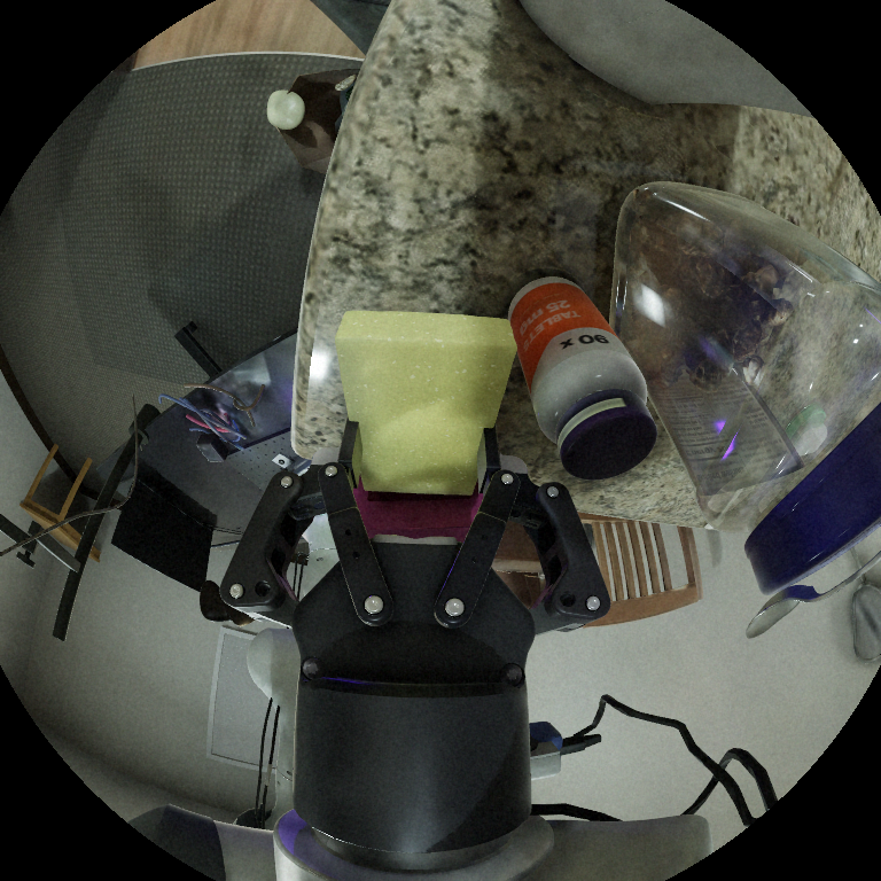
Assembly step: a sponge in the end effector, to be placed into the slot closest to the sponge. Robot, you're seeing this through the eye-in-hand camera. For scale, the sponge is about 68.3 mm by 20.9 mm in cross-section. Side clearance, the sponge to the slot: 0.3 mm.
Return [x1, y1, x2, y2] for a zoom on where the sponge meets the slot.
[270, 230, 560, 520]
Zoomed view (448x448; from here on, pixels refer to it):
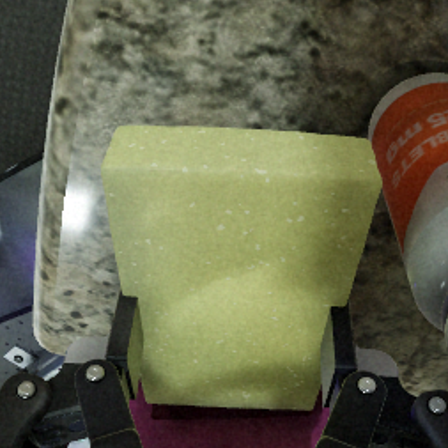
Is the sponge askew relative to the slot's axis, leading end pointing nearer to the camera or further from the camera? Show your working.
Leading end at [230, 387]
50 mm back along its center line: [233, 310]
If it were straight, that would be at [214, 304]
The difference has a component of 8.5 px nearer to the camera
At about 2.18 px/mm, that's 8.5 / 2.18 = 3.9 mm
Its rear end leans asin(3.9 / 50) = 4° that way, so its leading end points further from the camera
Answer: Further
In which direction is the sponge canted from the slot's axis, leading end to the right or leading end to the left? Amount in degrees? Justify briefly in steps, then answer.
Leading end at [230, 387]
50 mm back along its center line: [233, 310]
If it were straight, that would be at [214, 304]
The difference has a component of 17.4 px to the right
At about 2.98 px/mm, that's 17.4 / 2.98 = 5.8 mm
Its rear end leans asin(5.8 / 50) = 7° that way, so its leading end points to the left
Answer: Left, 7°
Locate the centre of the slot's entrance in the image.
[231, 397]
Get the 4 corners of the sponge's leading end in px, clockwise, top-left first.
[151, 362], [310, 369], [313, 412], [145, 405]
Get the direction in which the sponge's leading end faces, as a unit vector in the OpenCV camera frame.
[-0.08, 0.61, 0.79]
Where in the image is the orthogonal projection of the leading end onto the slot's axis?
[228, 383]
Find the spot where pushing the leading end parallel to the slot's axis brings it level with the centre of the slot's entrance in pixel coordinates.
[232, 400]
